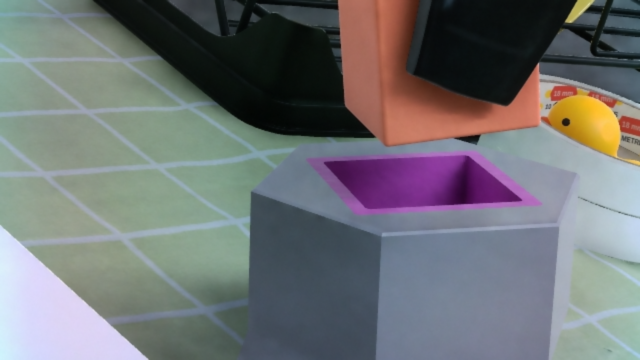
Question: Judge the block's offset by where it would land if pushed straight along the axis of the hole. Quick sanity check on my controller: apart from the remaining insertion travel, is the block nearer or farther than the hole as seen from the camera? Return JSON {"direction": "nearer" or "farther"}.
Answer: {"direction": "nearer"}

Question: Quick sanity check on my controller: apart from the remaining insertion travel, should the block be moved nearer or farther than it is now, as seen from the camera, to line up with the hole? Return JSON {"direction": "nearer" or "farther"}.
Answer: {"direction": "farther"}

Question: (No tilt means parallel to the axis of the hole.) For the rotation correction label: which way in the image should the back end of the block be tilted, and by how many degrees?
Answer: Right, 6°

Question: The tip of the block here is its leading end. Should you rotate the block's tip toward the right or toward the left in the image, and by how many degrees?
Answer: Toward the left, 6°

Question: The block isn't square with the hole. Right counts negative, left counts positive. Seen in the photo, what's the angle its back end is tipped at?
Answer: 6°

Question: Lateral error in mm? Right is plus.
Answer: 4 mm

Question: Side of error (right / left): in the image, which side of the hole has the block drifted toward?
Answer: Right

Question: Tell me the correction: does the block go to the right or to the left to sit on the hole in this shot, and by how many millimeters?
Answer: To the left, 4 millimeters
